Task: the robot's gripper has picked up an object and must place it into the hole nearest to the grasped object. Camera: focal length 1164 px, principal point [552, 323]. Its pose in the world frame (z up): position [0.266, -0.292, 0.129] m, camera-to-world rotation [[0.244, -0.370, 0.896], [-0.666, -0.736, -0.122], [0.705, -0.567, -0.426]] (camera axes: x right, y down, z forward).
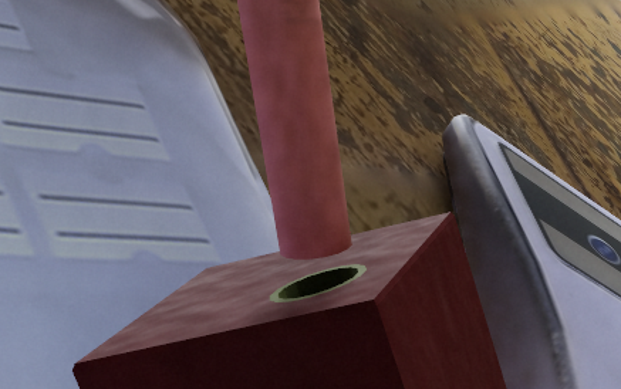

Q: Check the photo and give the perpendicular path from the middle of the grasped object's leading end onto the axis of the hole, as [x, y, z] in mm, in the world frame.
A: [2.3, 1.0, -1.9]
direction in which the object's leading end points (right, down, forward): [0.07, 0.93, 0.36]
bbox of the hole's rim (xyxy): [278, 267, 357, 298]
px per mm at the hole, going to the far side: 2.2
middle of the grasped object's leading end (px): [317, 258]
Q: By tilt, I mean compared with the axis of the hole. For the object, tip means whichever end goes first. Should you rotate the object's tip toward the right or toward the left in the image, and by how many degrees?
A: Toward the right, 10°
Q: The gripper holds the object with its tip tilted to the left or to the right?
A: The tip is tilted to the left.
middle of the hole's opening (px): [318, 282]
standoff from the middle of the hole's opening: 3.0 mm
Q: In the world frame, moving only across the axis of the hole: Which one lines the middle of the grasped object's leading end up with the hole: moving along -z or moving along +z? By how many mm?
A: -z, 1.9 mm
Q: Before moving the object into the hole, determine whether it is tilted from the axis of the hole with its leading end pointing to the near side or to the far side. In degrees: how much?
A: far side, 6°
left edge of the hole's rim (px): [277, 296]
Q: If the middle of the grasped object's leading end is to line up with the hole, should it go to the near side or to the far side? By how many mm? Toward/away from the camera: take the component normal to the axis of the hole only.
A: far side, 3.1 mm
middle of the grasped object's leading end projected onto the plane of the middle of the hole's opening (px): [327, 287]
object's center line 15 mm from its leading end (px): [293, 100]
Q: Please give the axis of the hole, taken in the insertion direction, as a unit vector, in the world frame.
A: [0.00, -0.88, -0.47]
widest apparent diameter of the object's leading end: 72 px
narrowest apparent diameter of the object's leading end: 21 px
